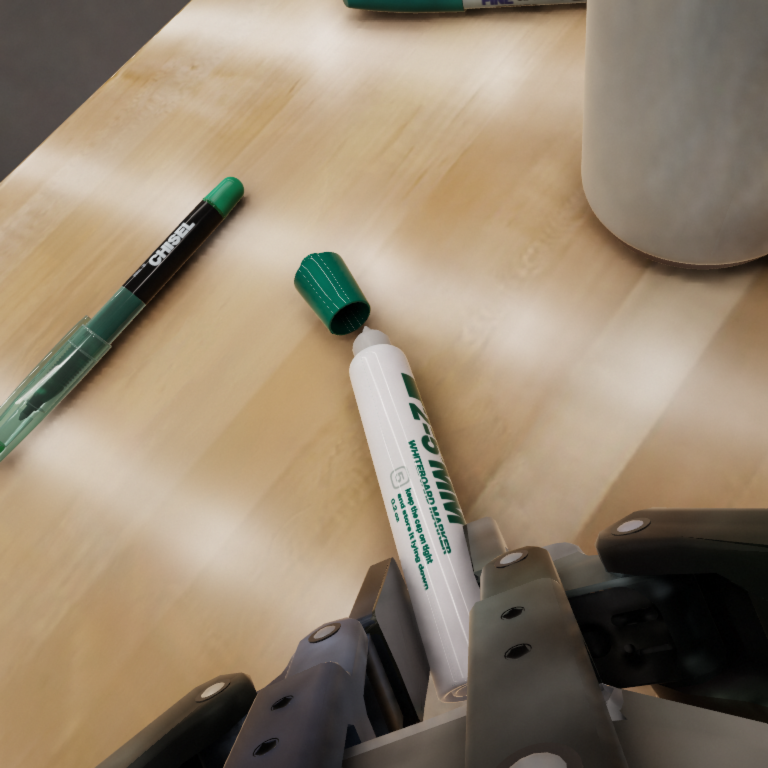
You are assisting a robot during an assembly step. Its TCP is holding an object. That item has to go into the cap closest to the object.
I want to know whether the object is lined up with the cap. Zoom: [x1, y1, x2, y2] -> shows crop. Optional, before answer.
[270, 230, 470, 430]
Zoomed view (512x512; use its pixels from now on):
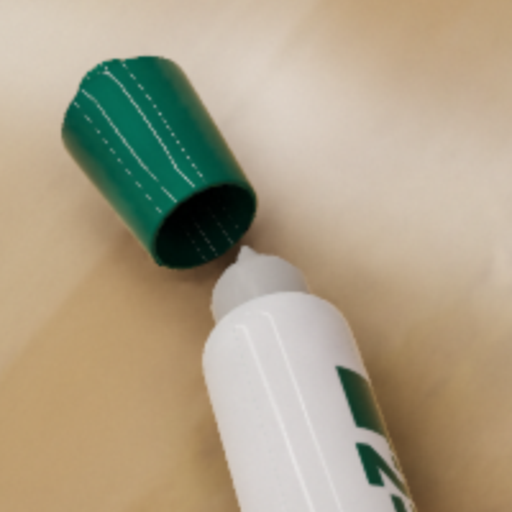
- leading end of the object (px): (244, 248)
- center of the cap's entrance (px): (205, 226)
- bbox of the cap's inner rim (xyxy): [155, 184, 253, 267]
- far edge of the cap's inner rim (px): (223, 252)
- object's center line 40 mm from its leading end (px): (327, 510)
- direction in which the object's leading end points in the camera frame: [-0.24, -0.75, 0.62]
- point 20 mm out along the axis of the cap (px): (286, 343)
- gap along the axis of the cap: 5 mm
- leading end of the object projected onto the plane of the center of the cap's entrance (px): (224, 220)
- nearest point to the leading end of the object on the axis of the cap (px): (225, 255)
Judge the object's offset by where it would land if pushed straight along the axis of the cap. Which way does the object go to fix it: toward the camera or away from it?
Toward the camera, 1 mm.
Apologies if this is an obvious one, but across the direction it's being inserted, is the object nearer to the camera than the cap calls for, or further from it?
further
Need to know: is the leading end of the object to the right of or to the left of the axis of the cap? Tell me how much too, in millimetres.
right, 2 mm
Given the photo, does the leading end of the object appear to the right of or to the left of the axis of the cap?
right
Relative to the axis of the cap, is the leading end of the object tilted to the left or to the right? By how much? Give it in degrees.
right, 12.8 degrees
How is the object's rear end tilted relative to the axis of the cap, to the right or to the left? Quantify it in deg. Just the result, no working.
left, 12.8 degrees
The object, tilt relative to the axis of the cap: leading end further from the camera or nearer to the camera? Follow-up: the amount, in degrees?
further, 11.8 degrees
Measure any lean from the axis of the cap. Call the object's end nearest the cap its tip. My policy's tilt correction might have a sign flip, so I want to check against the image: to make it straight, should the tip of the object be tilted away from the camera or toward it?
The tip should be tilted toward the camera.
